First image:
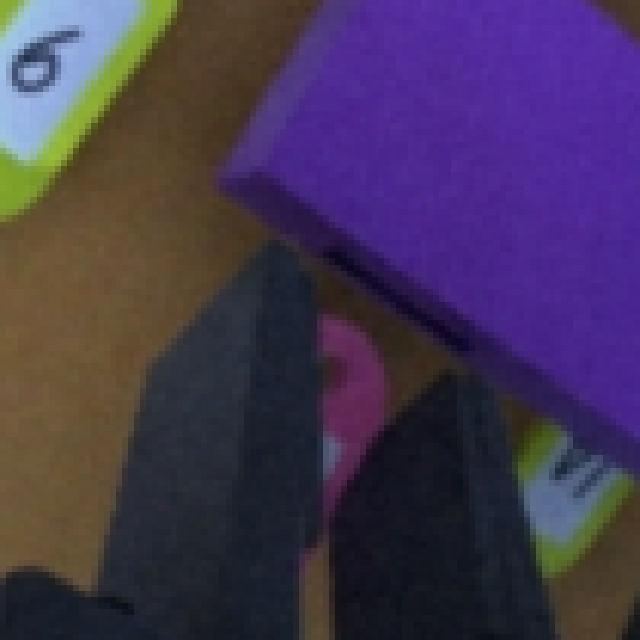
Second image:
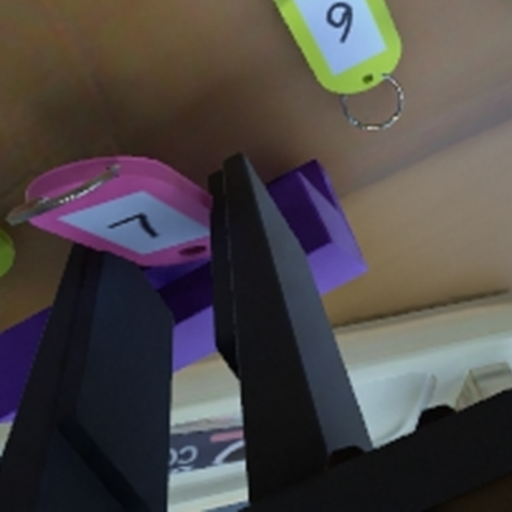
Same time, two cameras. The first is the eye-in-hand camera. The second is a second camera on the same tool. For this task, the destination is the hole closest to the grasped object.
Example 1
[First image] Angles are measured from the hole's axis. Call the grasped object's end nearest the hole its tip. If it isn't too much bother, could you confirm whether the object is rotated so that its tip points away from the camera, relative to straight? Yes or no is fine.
No

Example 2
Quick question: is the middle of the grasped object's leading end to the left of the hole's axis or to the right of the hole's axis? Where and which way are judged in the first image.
Left

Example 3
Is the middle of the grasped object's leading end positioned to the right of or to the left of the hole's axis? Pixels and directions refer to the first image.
Left

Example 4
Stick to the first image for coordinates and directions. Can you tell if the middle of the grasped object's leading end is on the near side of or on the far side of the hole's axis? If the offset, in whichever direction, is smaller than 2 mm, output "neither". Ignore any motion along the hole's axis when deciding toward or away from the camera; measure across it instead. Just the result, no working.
Near side

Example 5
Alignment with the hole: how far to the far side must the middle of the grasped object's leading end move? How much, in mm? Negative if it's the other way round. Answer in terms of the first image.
3

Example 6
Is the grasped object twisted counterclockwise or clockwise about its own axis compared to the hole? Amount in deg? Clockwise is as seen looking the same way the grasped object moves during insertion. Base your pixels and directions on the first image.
Clockwise, 12 degrees
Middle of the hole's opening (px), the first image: x=400, y=302
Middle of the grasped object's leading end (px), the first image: x=349, y=326
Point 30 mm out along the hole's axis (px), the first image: x=282, y=520
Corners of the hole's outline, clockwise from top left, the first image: x=321, y=252, x=336, y=250, x=477, y=350, x=460, y=350
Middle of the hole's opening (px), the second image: x=190, y=258
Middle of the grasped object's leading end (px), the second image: x=205, y=249
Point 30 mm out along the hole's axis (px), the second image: x=124, y=233
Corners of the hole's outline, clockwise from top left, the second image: x=137, y=274, x=236, y=221, x=245, y=241, x=145, y=295
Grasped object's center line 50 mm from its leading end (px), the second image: x=60, y=175
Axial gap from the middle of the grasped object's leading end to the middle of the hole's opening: 6 mm
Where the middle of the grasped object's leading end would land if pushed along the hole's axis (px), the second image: x=216, y=254
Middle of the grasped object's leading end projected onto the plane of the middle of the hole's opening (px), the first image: x=375, y=279
